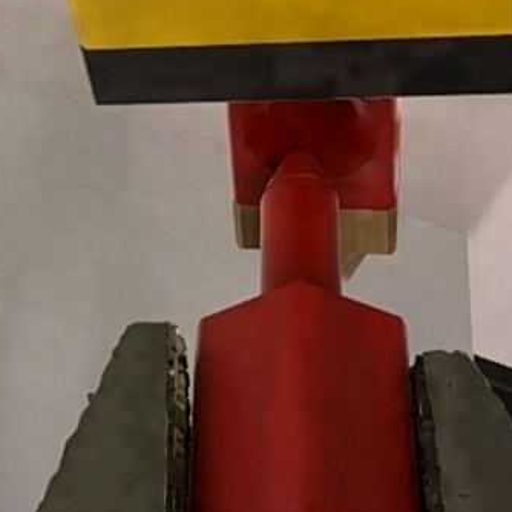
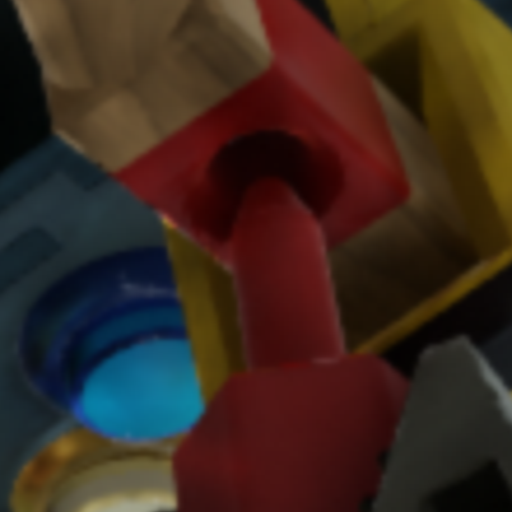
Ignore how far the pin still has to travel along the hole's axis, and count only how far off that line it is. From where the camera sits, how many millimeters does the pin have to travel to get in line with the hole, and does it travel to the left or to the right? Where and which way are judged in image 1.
0.7 mm, to the right
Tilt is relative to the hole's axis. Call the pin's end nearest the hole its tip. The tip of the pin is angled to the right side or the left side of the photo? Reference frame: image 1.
It is angled to the left side.
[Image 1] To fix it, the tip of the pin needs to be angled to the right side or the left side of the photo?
It needs to be angled to the right side.
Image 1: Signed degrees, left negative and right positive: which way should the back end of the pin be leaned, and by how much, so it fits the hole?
-5°
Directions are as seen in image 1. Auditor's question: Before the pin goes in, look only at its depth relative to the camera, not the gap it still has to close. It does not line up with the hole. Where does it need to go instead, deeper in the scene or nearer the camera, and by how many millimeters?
Nearer the camera, 2.0 mm
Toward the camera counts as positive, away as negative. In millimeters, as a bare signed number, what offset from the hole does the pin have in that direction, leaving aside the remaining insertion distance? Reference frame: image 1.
-2.0
